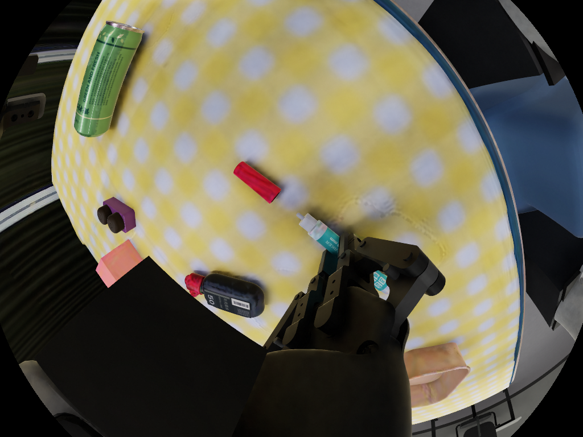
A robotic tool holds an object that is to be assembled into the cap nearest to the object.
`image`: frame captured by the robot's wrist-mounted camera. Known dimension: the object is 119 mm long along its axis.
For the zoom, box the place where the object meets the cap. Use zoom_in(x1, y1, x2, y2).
zoom_in(260, 180, 360, 280)
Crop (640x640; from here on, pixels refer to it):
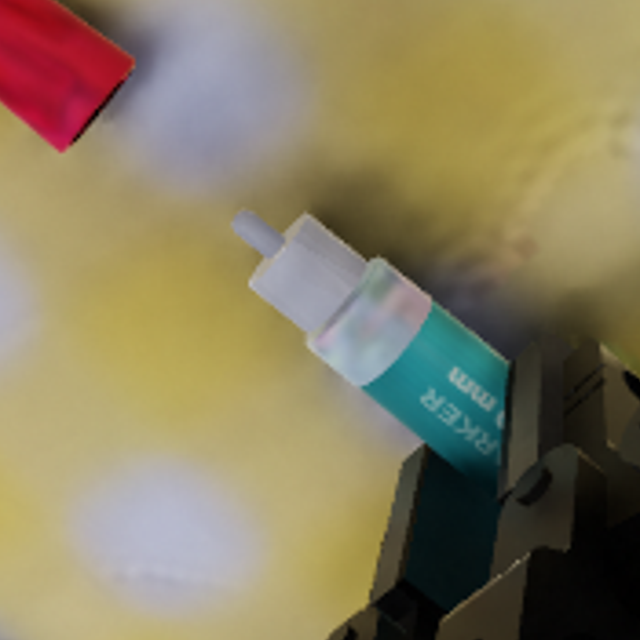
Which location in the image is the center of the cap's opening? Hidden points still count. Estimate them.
[99, 108]
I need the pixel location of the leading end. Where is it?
[235, 215]
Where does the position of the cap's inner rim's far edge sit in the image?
[101, 109]
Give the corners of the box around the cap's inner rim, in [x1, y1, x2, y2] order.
[68, 68, 131, 147]
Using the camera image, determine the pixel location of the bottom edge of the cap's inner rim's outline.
[68, 148]
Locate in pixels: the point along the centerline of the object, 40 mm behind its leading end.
[463, 399]
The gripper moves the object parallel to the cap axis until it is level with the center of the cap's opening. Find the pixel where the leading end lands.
[97, 107]
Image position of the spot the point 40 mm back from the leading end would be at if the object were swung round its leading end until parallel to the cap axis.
[465, 396]
